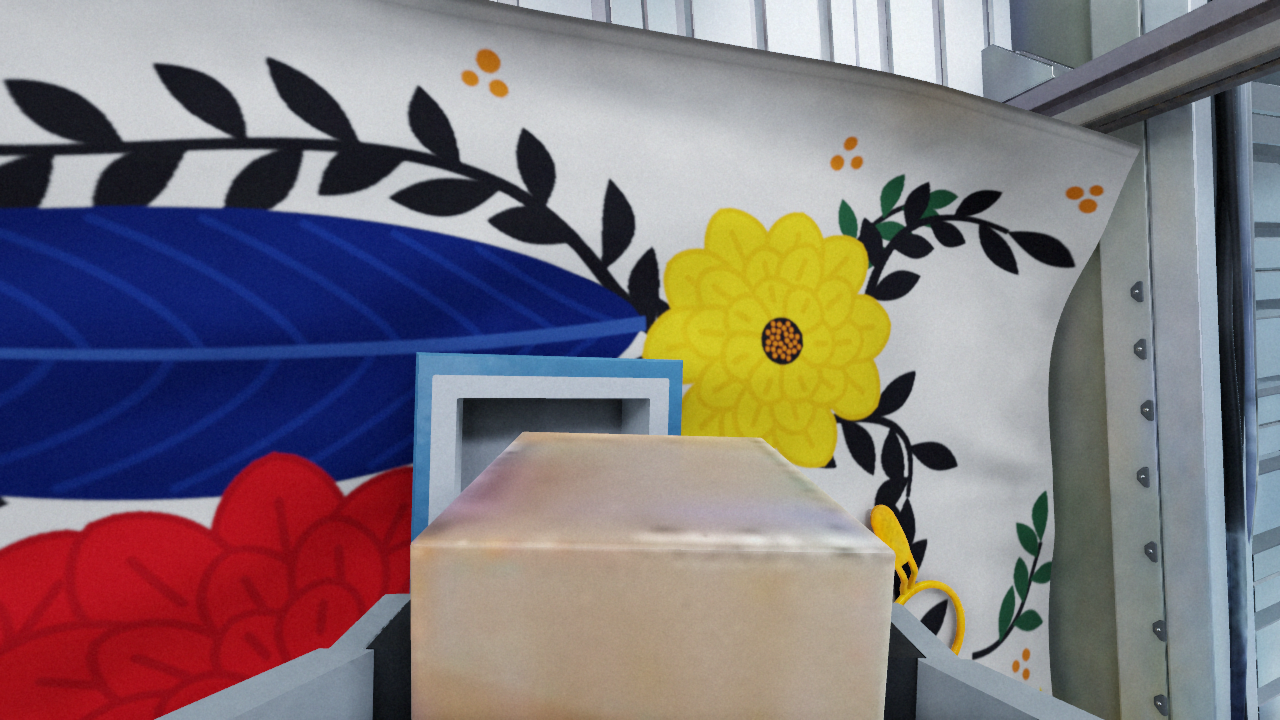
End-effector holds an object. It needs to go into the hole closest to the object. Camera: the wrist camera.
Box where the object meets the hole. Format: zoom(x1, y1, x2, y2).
zoom(290, 150, 860, 720)
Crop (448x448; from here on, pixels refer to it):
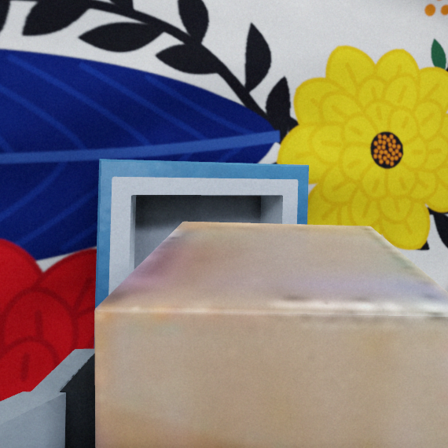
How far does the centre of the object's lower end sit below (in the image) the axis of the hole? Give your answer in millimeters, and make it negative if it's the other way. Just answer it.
5.5
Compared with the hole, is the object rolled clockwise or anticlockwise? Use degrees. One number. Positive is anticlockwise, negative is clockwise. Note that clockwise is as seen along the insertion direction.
0.5
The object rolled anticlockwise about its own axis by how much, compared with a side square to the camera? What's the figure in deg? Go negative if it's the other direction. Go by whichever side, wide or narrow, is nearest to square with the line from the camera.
-4.0
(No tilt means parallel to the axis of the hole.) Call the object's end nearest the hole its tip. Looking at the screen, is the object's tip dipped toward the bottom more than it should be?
No
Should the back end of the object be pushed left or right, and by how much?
Right, 16.6°
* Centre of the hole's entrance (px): [209, 270]
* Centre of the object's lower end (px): [274, 314]
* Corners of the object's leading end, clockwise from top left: [182, 220], [371, 225], [362, 404], [180, 401]
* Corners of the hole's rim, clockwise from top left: [131, 194], [283, 195], [279, 337], [126, 356]
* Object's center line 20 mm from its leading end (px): [275, 352]
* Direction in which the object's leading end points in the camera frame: [-0.02, -0.07, 1.00]
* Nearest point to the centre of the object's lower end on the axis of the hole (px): [225, 303]
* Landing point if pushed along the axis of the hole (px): [248, 280]
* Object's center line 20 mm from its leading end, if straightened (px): [297, 345]
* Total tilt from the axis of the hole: 17.1 deg
